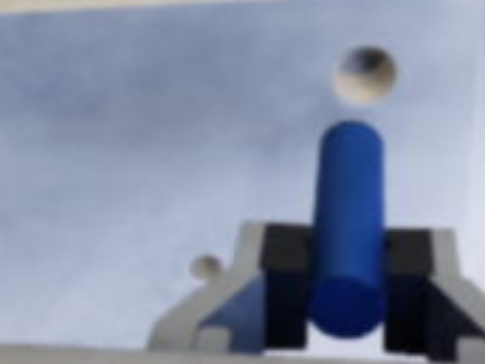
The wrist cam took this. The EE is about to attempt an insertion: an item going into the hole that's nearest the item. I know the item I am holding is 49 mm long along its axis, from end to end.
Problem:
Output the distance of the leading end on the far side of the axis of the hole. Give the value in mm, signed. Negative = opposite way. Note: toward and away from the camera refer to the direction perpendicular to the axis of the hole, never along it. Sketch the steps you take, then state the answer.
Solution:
Leading end at (351, 146), hole at (363, 75)
Gap along the axis ≈ 21.6 mm
Pushed straight in, it lands at (340, 95)
Its miss has a component of 13.2 px further from the camera
Scale that way ≈ 3.23 px/mm
Offset = 13.2 / 3.23 = 4.1 mm
Answer: 4.1

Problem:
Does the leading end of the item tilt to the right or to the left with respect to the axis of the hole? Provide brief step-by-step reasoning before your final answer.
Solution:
Leading end at (351, 146)
30 mm back along its center line: (348, 237)
If it were straight, that would be at (372, 235)
The difference has a component of 23.8 px to the left
At about 4.73 px/mm, that's 23.8 / 4.73 = 5.0 mm
Its tail end leans asin(5.0 / 30) = 10° that way, so its leading end points to the right
Answer: Right

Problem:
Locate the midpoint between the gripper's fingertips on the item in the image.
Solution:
(348, 249)
